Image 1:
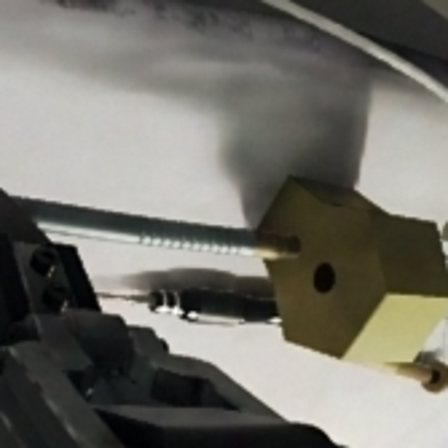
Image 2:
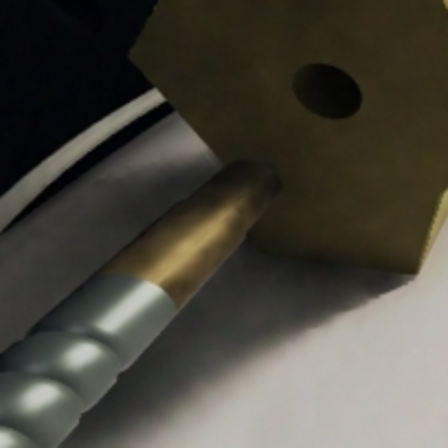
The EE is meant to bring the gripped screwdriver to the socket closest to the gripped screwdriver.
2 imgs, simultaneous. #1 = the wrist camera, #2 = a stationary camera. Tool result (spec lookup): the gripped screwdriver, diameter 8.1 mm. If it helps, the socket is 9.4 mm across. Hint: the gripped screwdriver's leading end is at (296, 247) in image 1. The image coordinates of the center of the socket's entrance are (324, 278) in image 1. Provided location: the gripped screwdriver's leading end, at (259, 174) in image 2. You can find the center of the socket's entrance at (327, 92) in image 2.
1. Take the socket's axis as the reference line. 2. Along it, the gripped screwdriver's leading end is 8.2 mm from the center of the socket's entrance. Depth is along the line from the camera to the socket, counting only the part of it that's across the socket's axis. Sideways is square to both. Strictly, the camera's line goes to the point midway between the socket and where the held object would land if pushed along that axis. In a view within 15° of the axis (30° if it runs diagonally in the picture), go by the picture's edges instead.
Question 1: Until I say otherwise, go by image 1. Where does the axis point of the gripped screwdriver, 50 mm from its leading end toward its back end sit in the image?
(151, 231)

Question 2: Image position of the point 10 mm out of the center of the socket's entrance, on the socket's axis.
(299, 275)

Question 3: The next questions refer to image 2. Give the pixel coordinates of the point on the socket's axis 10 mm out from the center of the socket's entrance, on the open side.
(275, 136)

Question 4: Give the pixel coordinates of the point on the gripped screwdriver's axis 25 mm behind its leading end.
(47, 381)

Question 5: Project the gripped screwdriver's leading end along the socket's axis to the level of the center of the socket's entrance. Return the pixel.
(301, 135)

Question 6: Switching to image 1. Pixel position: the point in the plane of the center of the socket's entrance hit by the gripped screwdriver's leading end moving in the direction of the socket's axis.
(316, 250)

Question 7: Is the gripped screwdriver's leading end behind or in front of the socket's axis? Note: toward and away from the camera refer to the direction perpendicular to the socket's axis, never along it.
behind

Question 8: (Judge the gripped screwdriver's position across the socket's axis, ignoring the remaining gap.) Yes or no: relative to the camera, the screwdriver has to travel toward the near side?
Yes

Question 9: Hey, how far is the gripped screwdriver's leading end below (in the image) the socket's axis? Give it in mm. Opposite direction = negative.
-8.3

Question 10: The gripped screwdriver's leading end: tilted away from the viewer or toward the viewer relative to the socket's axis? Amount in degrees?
toward, 1.1°

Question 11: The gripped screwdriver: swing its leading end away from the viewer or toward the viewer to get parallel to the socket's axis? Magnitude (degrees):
away, 1.1°

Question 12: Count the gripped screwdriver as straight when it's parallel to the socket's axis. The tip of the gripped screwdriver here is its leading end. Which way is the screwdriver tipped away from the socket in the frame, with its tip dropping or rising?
rising

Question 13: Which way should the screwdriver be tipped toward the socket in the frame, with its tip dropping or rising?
dropping
